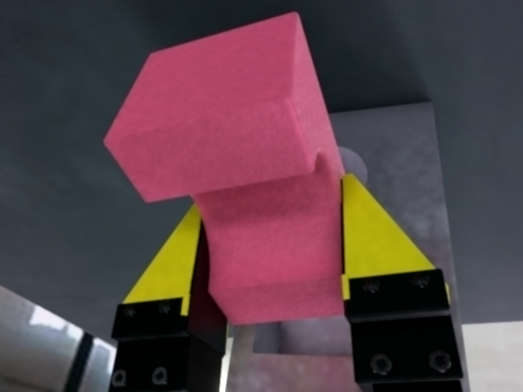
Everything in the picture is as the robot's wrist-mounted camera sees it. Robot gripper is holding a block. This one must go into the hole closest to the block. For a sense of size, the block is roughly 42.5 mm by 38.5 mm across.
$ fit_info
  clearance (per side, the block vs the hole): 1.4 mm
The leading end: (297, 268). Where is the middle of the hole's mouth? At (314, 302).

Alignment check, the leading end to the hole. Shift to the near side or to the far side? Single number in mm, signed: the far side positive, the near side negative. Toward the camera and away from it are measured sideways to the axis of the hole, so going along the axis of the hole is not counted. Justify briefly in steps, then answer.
Leading end at (297, 268), hole at (314, 302)
Gap along the axis ≈ 32.9 mm
Pushed straight in, it lands at (316, 308)
Its miss has a component of 6.8 px to the near side
Scale that way ≈ 2.39 px/mm
Offset = 6.8 / 2.39 = 2.8 mm
=> 2.8
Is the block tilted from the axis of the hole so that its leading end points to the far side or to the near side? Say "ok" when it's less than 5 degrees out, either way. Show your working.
If it were straight, the block would be seen about 31° from end-on
It's seen about 40° from end-on
Its rear end leans 40 - 31 = 9° to the far side, so its leading end points to the near side
=> near side
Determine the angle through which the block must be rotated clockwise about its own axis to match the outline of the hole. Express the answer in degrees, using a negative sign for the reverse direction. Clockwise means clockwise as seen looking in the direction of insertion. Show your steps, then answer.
Across its leading end, its midline runs from (238, 275) to (361, 260)
Matched to the hole, that would run from (239, 271) to (361, 264)
So it's rolled about 5° counterclockwise
=> 5
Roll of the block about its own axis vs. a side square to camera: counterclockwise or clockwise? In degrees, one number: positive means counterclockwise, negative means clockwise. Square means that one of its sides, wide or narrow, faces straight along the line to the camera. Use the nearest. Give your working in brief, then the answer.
Across its leading end, its midline runs from (238, 275) to (361, 260)
Square to the camera, that would run from (239, 294) to (354, 241)
So it's rolled about 22° clockwise
=> -22
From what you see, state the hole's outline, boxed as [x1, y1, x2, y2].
[252, 254, 374, 358]
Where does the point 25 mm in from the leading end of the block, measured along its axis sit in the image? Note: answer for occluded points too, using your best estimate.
(274, 219)
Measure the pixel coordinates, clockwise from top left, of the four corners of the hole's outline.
(265, 257), (373, 254), (374, 358), (252, 353)
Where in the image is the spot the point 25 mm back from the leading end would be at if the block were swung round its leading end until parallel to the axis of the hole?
(278, 227)
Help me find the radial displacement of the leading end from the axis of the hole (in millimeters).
2.9 mm
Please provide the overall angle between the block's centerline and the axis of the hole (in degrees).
8 degrees
